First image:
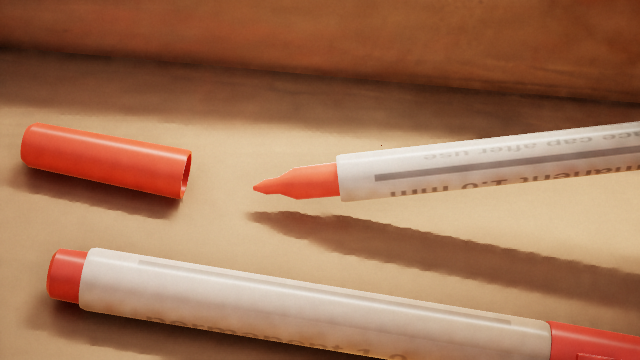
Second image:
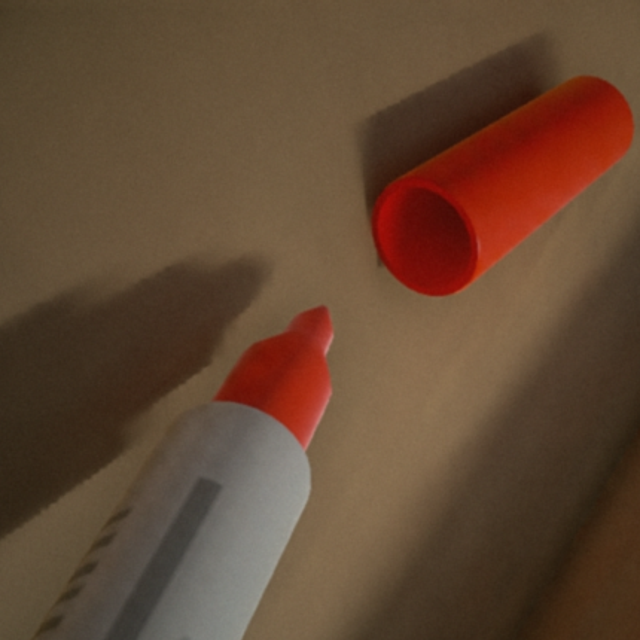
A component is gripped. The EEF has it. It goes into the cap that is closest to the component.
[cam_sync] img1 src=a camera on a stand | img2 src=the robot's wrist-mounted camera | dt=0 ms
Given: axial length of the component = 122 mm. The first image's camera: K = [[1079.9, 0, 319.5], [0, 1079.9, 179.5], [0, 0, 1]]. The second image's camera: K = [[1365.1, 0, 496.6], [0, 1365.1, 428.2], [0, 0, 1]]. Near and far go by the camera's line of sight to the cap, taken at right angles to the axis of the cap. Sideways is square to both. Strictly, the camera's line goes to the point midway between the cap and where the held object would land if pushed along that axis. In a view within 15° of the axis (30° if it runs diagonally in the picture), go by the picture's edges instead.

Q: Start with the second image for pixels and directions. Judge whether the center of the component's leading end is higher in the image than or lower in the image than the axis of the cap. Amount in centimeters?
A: 0.0 cm

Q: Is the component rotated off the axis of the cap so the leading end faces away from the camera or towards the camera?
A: Away

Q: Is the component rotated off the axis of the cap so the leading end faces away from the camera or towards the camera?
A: Away

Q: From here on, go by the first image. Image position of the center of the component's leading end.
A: x=253, y=188

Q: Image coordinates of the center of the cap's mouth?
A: x=186, y=174

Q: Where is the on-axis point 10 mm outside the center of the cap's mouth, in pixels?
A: x=228, y=183

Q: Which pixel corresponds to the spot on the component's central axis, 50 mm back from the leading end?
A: x=467, y=164

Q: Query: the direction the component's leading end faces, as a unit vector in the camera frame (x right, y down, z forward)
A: [-0.99, 0.11, 0.05]

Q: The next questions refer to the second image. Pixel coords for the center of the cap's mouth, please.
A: x=423, y=239

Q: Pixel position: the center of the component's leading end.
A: x=323, y=310

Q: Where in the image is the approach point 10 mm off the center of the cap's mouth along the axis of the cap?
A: x=364, y=280

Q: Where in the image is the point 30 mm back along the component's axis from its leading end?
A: x=187, y=553

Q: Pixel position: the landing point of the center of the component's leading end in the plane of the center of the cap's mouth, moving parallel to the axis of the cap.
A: x=421, y=241

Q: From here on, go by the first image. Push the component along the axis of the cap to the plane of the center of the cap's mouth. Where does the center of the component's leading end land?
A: x=186, y=175
